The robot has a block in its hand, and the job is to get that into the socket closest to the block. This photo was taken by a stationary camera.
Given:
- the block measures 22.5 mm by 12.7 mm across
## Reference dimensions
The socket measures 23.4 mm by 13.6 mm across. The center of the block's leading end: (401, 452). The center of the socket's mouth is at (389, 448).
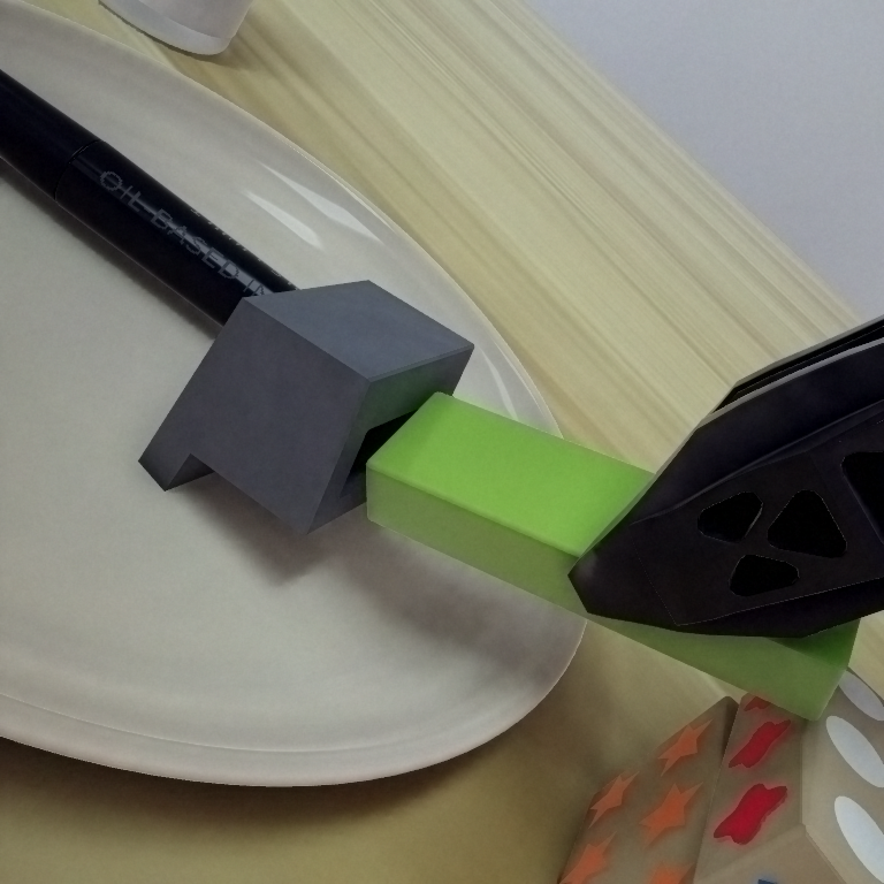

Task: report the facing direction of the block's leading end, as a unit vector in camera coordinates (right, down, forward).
[-0.86, -0.35, 0.36]

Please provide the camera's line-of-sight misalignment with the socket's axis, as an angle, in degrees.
71

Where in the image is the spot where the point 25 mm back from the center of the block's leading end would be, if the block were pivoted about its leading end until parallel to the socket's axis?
(525, 535)

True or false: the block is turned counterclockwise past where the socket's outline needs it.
True

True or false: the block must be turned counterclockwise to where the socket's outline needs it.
False

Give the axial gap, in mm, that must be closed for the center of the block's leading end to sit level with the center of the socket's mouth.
2 mm

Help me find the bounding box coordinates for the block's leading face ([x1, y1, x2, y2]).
[363, 388, 436, 519]

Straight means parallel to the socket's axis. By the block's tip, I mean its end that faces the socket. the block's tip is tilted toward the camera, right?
no

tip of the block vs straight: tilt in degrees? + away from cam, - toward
+6°

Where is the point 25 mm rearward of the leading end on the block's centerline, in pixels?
(535, 508)

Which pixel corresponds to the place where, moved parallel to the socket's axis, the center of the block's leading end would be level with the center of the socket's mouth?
(391, 446)

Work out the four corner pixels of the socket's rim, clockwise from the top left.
(367, 430), (436, 401), (407, 463), (337, 499)

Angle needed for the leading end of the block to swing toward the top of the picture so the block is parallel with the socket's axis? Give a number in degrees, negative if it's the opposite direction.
+10

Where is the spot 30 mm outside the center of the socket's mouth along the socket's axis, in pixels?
(538, 547)

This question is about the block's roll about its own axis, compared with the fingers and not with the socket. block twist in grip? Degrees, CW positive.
-22°

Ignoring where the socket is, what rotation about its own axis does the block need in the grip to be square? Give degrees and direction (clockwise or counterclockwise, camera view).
22° clockwise
